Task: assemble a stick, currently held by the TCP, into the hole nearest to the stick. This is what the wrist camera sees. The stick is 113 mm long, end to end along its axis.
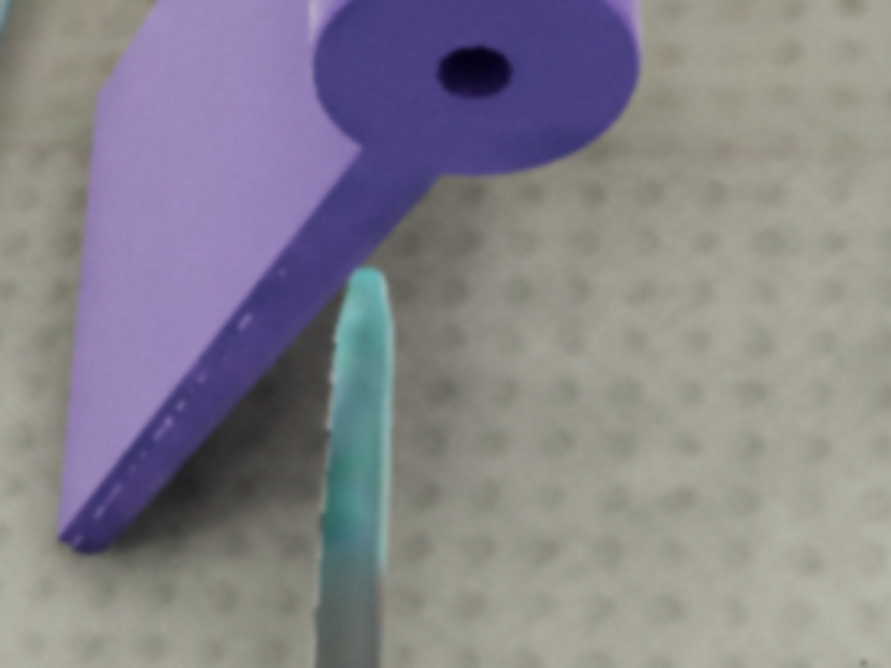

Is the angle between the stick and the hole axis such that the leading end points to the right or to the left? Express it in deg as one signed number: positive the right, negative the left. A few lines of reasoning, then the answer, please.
Leading end at (367, 278)
20 mm back along its center line: (351, 572)
If it were straight, that would be at (359, 570)
The difference has a component of 8.2 px to the left
At about 18.23 px/mm, that's 8.2 / 18.23 = 0.4 mm
Its tail end leans asin(0.4 / 20) = 1° that way, so its leading end points to the right
Final answer: 1
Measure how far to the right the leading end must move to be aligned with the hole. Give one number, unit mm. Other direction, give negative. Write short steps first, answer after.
Leading end at (367, 278), hole at (474, 72)
Gap along the axis ≈ 11.1 mm
Pushed straight in, it lands at (371, 131)
Its miss has a component of 102.3 px to the left
Scale that way ≈ 16.82 px/mm
Offset = 102.3 / 16.82 = 6.1 mm
Final answer: 6.1
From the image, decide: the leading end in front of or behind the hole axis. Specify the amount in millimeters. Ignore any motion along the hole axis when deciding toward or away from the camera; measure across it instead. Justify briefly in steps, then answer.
Leading end at (367, 278), hole at (474, 72)
Gap along the axis ≈ 11.1 mm
Pushed straight in, it lands at (371, 131)
Its miss has a component of 59.4 px away from the viewer
Scale that way ≈ 11.02 px/mm
Offset = 59.4 / 11.02 = 5.4 mm
Final answer: behind, 5.4 mm
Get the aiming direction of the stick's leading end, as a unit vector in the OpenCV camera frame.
[0.06, -0.85, 0.52]
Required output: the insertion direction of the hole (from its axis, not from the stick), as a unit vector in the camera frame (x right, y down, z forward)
[0.04, -0.85, 0.53]
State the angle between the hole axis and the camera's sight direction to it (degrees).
49 degrees
